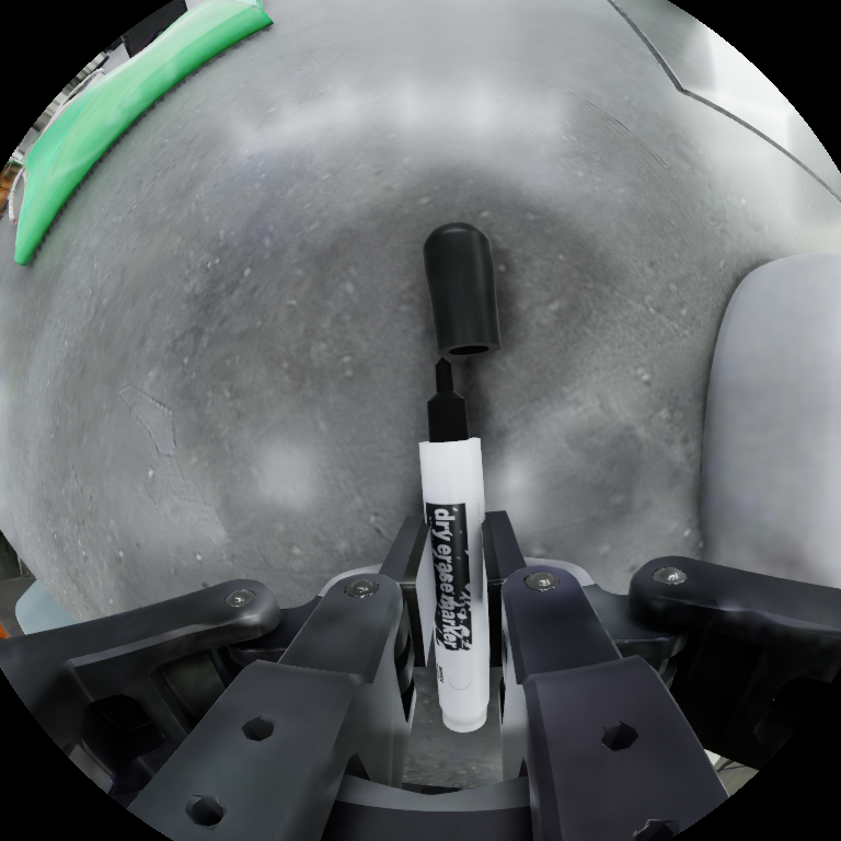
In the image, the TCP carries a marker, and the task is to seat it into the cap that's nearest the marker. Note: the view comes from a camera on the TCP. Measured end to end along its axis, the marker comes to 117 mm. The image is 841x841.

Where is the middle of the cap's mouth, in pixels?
(469, 350)
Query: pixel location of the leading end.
(442, 356)
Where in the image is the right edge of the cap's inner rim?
(489, 348)
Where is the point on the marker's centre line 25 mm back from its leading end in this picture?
(450, 456)
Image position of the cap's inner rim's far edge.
(468, 354)
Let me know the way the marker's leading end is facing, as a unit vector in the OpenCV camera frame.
[-0.08, -1.00, 0.01]
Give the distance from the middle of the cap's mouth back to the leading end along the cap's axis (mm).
1.4
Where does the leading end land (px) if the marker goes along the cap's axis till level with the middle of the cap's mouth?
(441, 351)
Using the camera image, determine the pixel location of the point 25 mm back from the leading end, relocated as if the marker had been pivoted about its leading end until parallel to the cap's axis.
(450, 456)
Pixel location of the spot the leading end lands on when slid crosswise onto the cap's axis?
(469, 355)
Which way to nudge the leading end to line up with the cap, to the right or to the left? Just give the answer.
Right
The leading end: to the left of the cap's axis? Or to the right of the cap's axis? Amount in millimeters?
6.9 mm left
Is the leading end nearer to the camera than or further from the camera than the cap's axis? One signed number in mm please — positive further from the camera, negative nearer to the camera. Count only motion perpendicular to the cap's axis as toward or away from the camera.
-1.8
